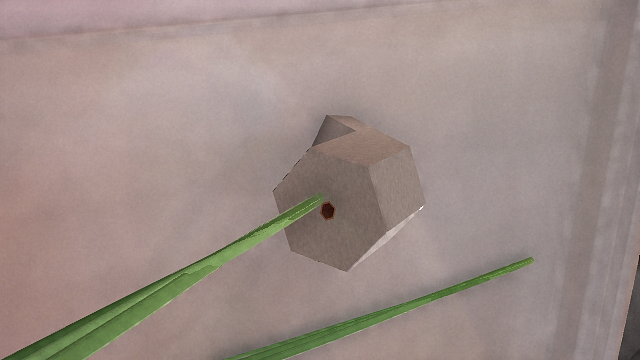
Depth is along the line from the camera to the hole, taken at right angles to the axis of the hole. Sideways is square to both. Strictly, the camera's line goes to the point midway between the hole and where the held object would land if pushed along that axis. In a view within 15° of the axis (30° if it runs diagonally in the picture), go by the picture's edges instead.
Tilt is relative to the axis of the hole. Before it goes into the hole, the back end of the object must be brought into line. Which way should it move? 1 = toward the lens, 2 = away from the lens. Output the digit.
2

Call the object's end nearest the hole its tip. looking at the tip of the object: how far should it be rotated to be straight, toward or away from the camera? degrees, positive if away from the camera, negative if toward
-6°

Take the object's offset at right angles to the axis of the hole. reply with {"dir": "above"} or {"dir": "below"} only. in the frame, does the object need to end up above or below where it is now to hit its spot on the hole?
{"dir": "below"}

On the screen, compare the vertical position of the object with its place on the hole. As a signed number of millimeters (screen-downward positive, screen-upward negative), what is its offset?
-4.5 mm

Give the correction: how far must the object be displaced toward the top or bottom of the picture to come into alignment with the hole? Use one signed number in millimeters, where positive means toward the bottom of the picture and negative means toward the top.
+4.5 mm
